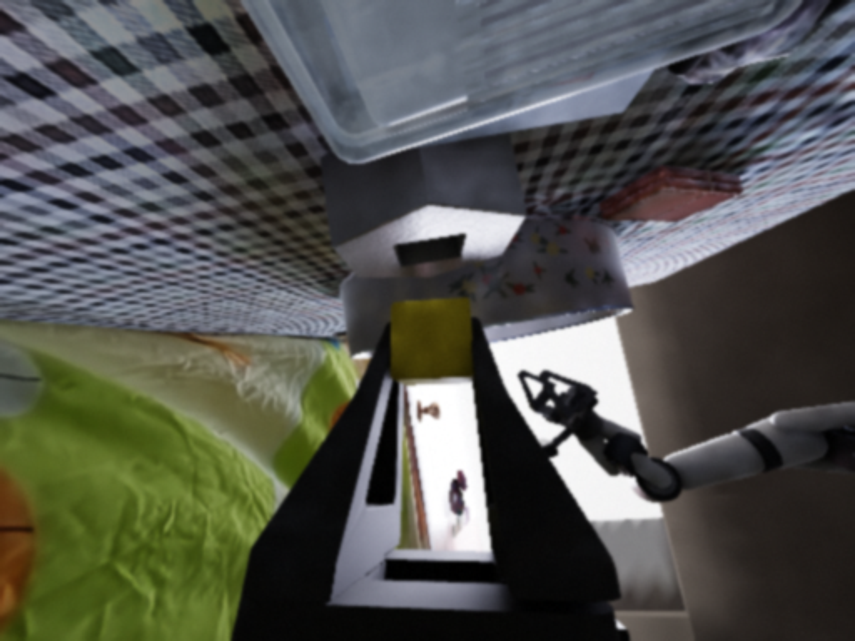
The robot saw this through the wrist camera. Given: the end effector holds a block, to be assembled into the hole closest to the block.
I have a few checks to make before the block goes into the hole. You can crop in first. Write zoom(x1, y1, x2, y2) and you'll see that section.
zoom(250, 140, 600, 490)
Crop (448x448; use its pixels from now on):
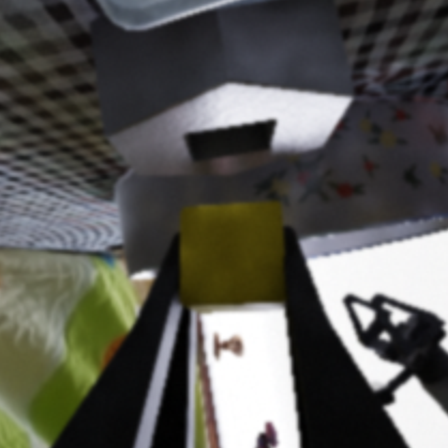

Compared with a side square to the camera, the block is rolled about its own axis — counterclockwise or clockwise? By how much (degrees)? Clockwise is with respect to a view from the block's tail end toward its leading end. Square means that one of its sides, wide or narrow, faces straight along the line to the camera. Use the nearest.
counterclockwise, 5°

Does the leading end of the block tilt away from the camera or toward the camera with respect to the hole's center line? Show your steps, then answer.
If it were straight, the block would be seen about 81° from end-on
It's seen about 72° from end-on
Its tail end leans 81 - 72 = 9° toward the camera, so its leading end points away from the camera
Answer: away

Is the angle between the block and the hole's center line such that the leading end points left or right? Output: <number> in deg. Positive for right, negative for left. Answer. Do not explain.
7

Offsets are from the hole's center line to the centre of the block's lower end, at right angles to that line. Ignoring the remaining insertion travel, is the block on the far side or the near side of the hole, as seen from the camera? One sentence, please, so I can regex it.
It is on the near side.

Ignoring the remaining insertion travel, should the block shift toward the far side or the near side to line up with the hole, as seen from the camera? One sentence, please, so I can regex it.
It should shift toward the far side.
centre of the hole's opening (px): [230, 142]
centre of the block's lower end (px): [234, 217]
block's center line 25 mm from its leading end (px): [237, 301]
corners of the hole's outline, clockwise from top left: [182, 133], [278, 118], [270, 149], [192, 162]
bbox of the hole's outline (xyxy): [182, 118, 278, 162]
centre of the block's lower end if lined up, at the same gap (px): [244, 224]
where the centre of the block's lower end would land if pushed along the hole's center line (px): [219, 123]
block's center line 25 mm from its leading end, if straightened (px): [248, 301]
